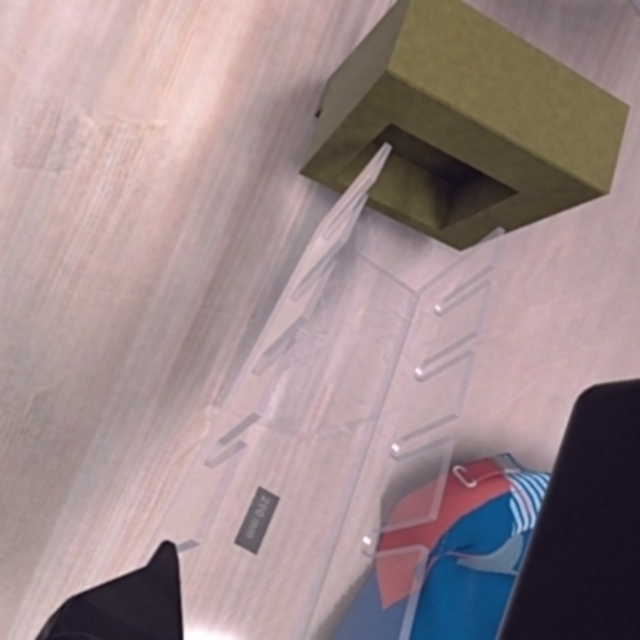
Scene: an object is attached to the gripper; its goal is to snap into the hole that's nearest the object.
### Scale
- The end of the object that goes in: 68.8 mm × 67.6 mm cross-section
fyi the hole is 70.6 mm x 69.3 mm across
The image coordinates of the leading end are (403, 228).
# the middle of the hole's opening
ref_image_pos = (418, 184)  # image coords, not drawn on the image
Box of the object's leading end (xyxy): [316, 141, 505, 296]
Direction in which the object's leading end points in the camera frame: [0.34, -0.74, 0.58]
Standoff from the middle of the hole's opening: 23 mm
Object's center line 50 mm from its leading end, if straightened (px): (373, 322)
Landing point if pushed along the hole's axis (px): (416, 187)
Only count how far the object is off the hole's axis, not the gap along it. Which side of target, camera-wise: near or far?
Far.
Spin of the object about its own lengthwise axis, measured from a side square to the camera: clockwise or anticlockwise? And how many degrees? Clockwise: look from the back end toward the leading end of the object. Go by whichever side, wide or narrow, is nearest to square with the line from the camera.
Clockwise, 18.9°
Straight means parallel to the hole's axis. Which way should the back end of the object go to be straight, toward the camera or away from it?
Away from the camera, by 24.0°.
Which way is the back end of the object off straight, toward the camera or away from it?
Toward the camera, by 24.0°.
